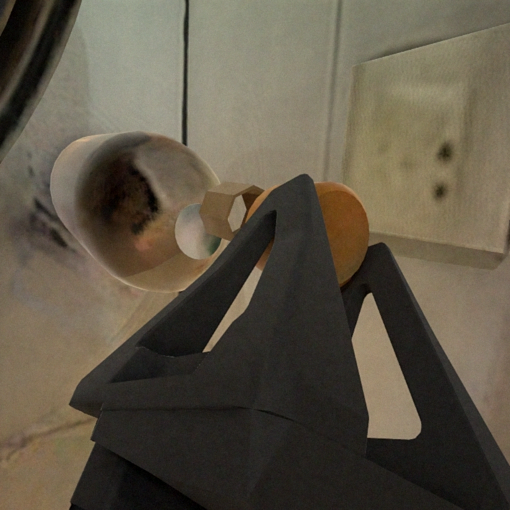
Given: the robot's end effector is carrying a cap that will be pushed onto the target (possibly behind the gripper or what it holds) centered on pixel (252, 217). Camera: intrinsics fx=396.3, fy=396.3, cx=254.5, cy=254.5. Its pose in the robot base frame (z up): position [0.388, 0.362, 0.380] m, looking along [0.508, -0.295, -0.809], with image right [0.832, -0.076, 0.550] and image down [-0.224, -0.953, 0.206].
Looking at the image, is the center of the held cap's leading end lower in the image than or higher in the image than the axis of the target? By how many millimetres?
lower, 2.4 mm
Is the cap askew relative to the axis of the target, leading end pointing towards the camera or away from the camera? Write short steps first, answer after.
If it were straight, the cap would be seen about 39° from end-on
It's seen about 35° from end-on
Its rear end leans 39 - 35 = 4° towards the camera, so its leading end points away from the camera
=> away
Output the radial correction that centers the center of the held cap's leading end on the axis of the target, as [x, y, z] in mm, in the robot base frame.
[8.6, -0.9, 0.0]
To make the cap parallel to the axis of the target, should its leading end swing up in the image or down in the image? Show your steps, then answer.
Leading end at (284, 231)
20 mm back along its center line: (319, 238)
If it were straight, that would be at (322, 241)
The difference has a component of 2.0 px up in the image
At about 3.14 px/mm, that's 2.0 / 3.14 = 0.6 mm
Its rear end leans asin(0.6 / 20) = 2° that way, so its leading end points down in the image
=> up
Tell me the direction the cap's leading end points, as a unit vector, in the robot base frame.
[0.06, -0.06, -1.00]
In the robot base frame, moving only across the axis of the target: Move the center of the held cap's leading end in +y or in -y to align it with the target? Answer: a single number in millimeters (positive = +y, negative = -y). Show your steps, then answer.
Move down in the image ≈ -2.4 mm, along [-0.37, -0.93, 0.00]
Move away from the camera ≈ 8.4 mm, along [0.93, -0.37, 0.00]
y: -2.4 × -0.93 + 8.4 × -0.37 = -0.9 mm
=> -0.9
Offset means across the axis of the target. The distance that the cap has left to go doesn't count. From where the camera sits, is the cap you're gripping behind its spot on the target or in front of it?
In front
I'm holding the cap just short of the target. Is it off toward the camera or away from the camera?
It's off toward the camera.
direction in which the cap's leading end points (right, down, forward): [-0.49, -0.16, 0.85]
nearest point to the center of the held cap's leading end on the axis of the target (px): (303, 229)
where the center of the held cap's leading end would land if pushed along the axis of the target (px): (236, 218)
